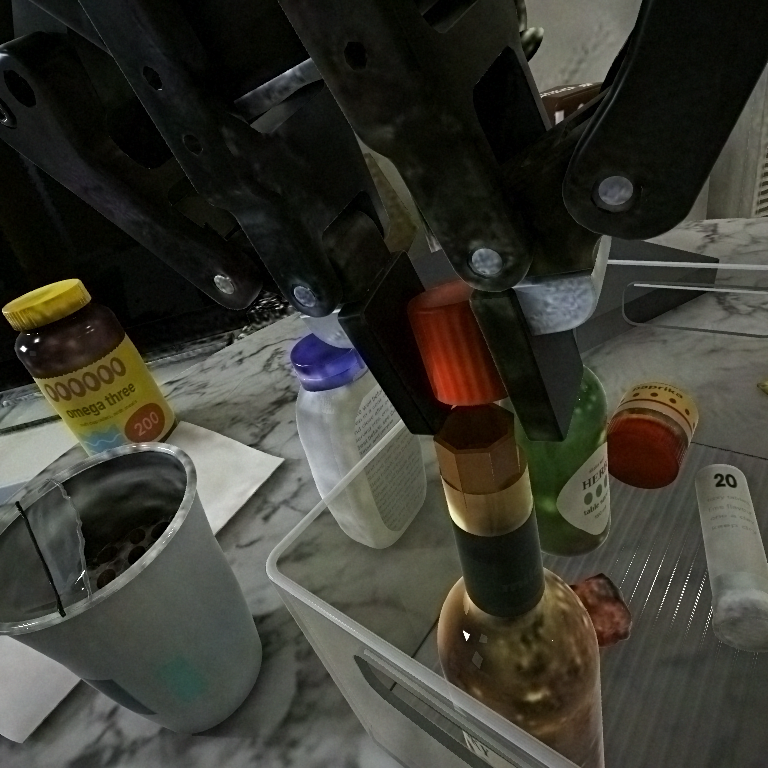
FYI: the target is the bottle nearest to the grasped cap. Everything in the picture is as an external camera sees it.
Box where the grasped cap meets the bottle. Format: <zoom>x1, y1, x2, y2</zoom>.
<zoom>350, 220, 630, 500</zoom>
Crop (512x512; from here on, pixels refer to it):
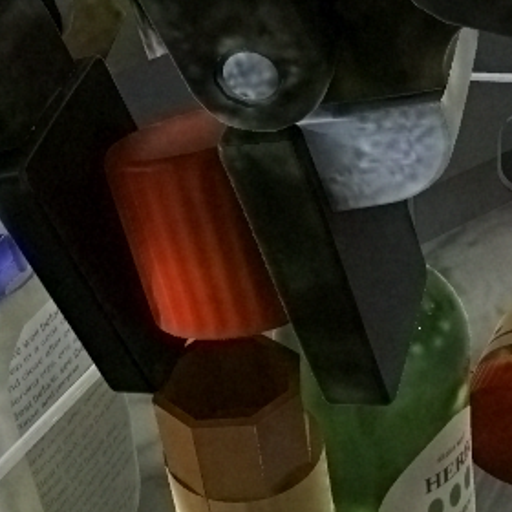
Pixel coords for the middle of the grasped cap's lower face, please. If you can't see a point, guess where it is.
[246, 296]
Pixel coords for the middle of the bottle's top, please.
[226, 377]
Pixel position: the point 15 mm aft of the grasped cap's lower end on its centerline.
[216, 177]
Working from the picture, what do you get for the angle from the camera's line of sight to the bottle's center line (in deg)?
51.0
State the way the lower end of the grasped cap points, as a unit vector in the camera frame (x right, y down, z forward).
[0.29, 0.90, 0.32]
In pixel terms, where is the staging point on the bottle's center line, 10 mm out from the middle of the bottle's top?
[214, 311]
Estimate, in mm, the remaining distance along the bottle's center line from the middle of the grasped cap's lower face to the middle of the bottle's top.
9.3 mm
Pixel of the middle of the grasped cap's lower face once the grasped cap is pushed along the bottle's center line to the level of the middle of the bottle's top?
[256, 358]
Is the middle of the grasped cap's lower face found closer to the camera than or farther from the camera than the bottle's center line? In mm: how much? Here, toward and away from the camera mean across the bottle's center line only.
2.8 mm farther
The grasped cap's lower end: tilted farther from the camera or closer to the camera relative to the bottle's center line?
closer
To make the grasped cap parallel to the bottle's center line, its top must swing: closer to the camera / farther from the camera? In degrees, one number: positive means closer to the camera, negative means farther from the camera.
13.0
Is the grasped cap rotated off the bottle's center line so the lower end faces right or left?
right
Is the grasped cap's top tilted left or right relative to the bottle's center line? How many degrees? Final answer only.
4.3° left
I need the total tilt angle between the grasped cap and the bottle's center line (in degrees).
13.7
